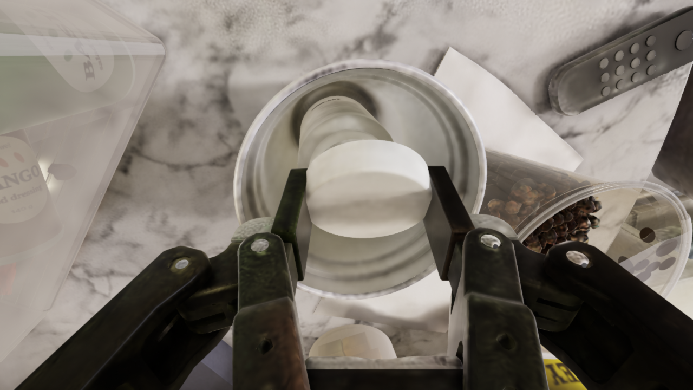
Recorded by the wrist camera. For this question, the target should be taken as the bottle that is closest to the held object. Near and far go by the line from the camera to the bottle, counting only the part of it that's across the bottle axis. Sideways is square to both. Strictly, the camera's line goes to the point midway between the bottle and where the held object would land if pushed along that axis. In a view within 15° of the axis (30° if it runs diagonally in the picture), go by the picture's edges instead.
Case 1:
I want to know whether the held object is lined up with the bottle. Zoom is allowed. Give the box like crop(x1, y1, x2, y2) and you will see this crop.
crop(240, 50, 470, 280)
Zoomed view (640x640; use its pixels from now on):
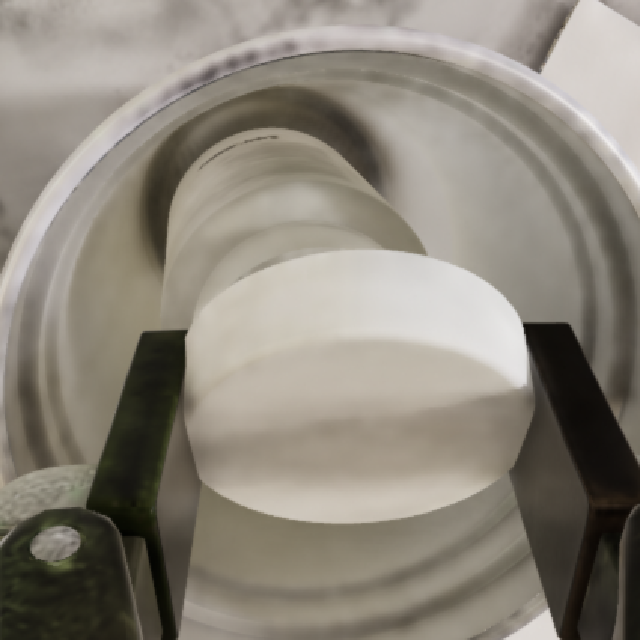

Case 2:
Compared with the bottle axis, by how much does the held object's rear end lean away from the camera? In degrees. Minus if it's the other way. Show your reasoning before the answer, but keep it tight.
Leading end at (351, 366)
10 mm back along its center line: (355, 427)
If it were straight, that would be at (364, 395)
The difference has a component of 31.3 px away from the camera
At about 6.84 px/mm, that's 31.3 / 6.84 = 4.6 mm
Its rear end leans asin(4.6 / 10) = 27° that way, so its leading end points towards the camera
Final answer: 27

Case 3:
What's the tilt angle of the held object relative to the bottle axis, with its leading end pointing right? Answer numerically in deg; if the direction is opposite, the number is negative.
15

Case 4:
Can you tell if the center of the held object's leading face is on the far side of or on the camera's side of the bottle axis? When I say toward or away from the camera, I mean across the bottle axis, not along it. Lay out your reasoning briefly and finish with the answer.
Leading end at (351, 366), bottle at (318, 370)
Gap along the axis ≈ 19.6 mm
Pushed straight on, it lands at (331, 319)
Its miss has a component of 42.5 px towards the camera
Scale that way ≈ 5.77 px/mm
Offset = 42.5 / 5.77 = 7.4 mm
Final answer: camera's side
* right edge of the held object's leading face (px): (524, 336)
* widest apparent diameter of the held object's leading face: 344 px
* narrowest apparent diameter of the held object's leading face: 206 px
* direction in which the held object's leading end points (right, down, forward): [-0.02, -0.83, 0.56]
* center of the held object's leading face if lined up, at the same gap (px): (336, 422)
